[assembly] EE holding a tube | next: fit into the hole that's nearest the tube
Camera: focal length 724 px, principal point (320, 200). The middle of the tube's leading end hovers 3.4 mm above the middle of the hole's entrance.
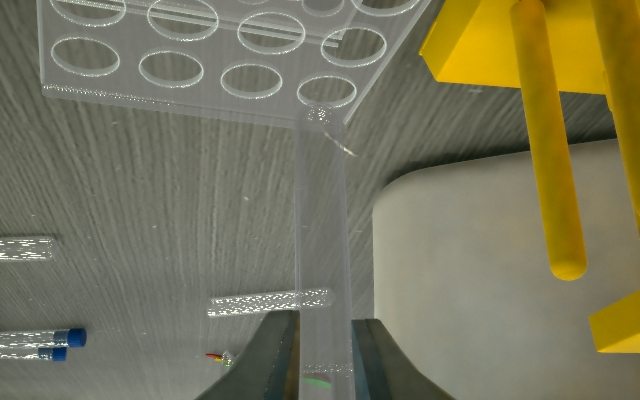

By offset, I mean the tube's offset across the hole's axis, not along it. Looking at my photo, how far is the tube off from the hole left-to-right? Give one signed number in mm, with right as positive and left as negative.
-2 mm

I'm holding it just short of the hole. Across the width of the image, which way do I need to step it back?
To the right.

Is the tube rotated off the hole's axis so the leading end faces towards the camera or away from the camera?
Away

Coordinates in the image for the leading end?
(317, 106)

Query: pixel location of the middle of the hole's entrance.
(326, 93)

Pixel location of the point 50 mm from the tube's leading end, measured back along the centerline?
(323, 304)

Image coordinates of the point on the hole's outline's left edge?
(298, 94)

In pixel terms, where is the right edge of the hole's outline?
(355, 92)

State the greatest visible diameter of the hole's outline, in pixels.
56 px

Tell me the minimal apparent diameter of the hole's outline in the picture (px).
30 px

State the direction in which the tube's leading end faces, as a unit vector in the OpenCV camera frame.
[-0.03, -0.89, 0.45]

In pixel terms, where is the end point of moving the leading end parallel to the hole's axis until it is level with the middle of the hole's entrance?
(317, 94)
